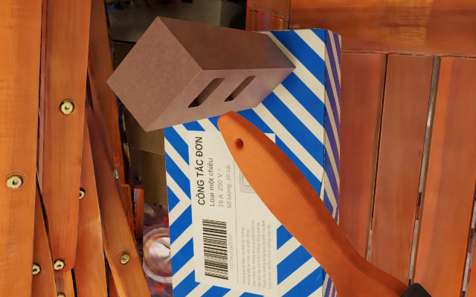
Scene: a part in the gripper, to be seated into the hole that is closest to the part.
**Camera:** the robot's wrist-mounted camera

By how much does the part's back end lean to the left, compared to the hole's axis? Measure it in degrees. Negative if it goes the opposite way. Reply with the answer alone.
1
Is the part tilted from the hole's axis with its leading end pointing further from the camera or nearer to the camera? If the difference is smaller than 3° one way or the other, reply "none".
none
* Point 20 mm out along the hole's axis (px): [233, 125]
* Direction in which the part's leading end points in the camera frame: [-0.62, -0.77, 0.16]
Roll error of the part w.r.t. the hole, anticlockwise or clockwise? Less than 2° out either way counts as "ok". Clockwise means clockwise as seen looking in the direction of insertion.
Anticlockwise
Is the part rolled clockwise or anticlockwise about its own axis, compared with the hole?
Anticlockwise
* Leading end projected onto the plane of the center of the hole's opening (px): [204, 92]
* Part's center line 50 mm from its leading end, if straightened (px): [293, 199]
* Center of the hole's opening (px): [206, 92]
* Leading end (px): [223, 114]
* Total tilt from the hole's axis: 1°
